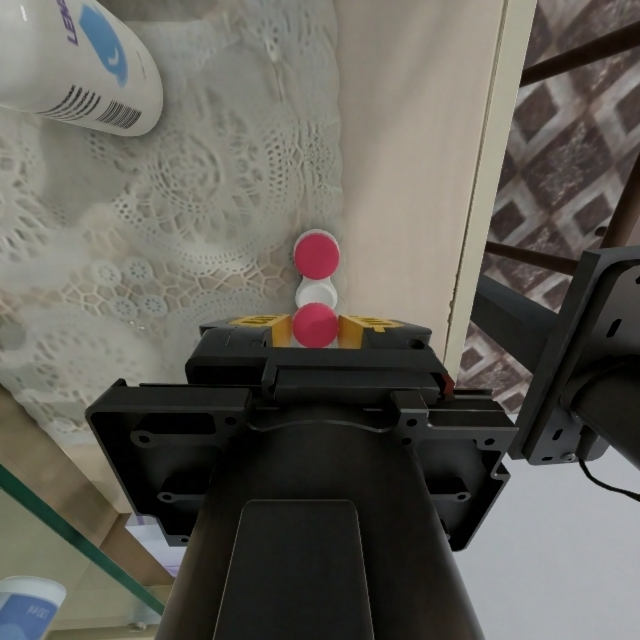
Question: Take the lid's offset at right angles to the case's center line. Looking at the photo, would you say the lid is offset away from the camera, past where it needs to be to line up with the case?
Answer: Yes
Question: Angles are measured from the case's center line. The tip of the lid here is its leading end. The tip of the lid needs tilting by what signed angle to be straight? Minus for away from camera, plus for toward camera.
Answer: +8.2°
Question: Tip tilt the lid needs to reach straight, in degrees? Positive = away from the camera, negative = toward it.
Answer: -8.2°
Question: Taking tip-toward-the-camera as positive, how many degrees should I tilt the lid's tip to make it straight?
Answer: 8.2 degrees
